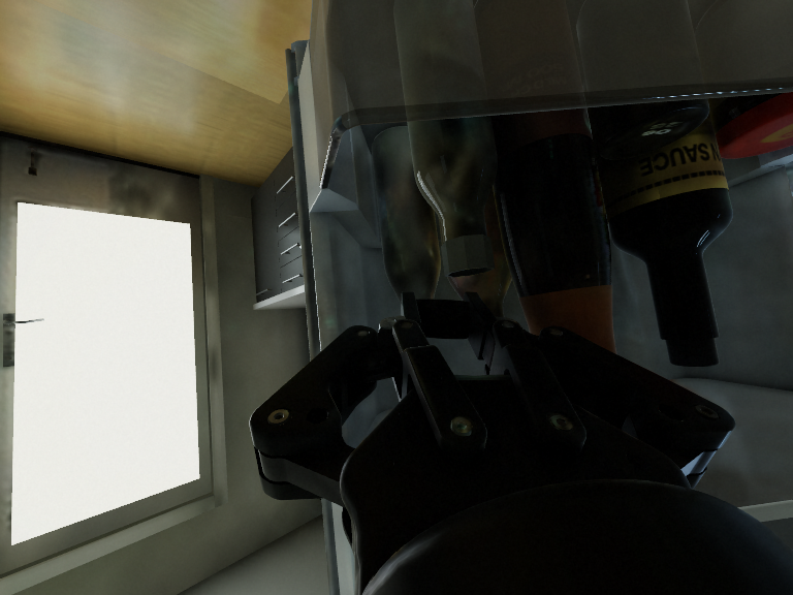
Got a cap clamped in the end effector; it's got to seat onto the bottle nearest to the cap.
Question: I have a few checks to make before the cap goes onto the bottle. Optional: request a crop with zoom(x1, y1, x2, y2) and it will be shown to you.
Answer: zoom(350, 220, 540, 410)
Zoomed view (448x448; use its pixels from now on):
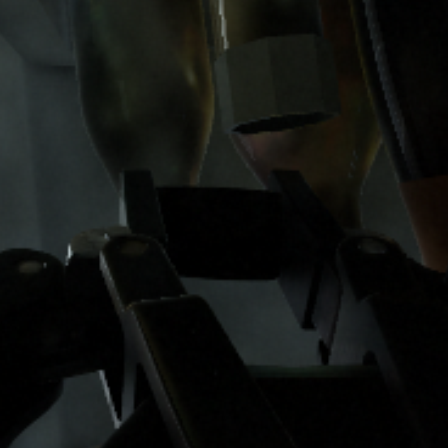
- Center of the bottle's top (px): (280, 124)
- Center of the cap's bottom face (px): (216, 189)
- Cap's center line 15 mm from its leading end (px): (213, 254)
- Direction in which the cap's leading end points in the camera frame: [0.05, -1.00, 0.04]
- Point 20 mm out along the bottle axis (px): (293, 214)
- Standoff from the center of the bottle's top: 12.1 mm
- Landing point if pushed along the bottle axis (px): (209, 138)
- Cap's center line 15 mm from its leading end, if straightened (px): (225, 253)
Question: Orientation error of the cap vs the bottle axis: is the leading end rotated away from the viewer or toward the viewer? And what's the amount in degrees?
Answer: 1° toward
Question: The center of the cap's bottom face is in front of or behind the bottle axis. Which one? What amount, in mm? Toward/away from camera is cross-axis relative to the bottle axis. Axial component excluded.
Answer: Can't tell exactly from this view: probably between 2.0 mm behind and 18.0 mm behind. A closer look or another angle would help.
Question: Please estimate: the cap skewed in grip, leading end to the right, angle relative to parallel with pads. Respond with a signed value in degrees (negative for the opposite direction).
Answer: +2
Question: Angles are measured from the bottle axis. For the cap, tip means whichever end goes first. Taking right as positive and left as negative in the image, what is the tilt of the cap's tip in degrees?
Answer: 10°
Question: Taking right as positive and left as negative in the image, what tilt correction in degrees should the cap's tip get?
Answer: -10°
